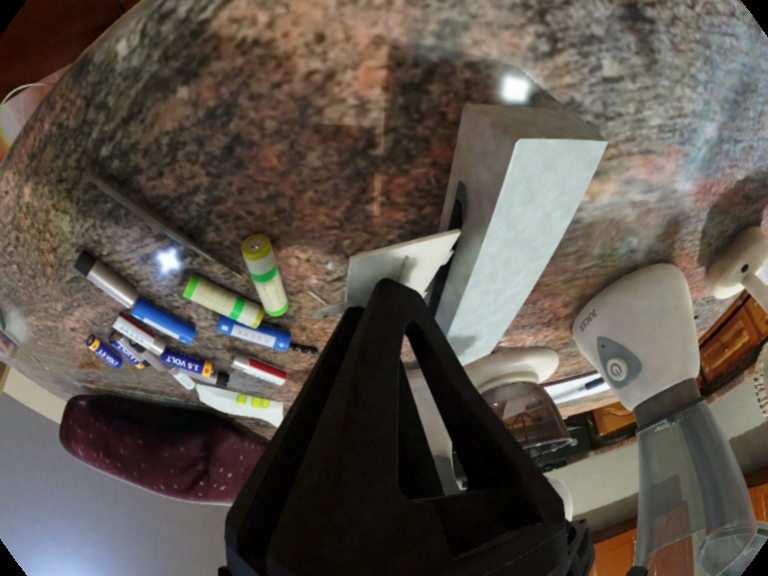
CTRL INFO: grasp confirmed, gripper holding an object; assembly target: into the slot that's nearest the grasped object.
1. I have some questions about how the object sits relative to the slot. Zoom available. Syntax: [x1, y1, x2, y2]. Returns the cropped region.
[230, 130, 490, 390]
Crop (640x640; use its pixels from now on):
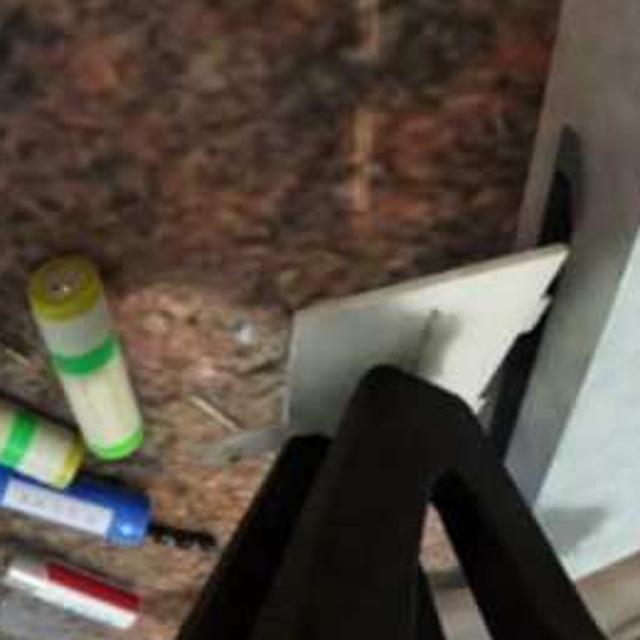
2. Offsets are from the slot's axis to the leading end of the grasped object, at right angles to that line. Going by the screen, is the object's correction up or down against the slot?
The correction is up on the screen.
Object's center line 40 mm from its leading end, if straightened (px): [231, 447]
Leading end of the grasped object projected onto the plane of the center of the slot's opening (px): [516, 361]
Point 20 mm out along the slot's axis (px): [390, 394]
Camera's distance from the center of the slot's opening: 10.9 cm
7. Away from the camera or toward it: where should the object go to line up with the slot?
Toward it
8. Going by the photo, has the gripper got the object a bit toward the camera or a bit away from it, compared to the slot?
A bit away from the camera, 2.6 mm.
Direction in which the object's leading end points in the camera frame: [0.91, -0.28, 0.30]
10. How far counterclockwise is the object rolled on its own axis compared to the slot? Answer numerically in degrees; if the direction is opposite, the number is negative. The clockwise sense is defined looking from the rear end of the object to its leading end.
-14
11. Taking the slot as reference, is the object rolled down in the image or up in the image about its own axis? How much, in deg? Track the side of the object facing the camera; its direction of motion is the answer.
Down, 14°
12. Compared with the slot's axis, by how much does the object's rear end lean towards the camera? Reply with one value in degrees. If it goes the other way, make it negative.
1
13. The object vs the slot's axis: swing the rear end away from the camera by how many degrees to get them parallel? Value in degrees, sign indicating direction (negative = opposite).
1
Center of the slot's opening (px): [522, 354]
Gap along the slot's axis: 1.5 mm
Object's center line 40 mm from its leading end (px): [232, 449]
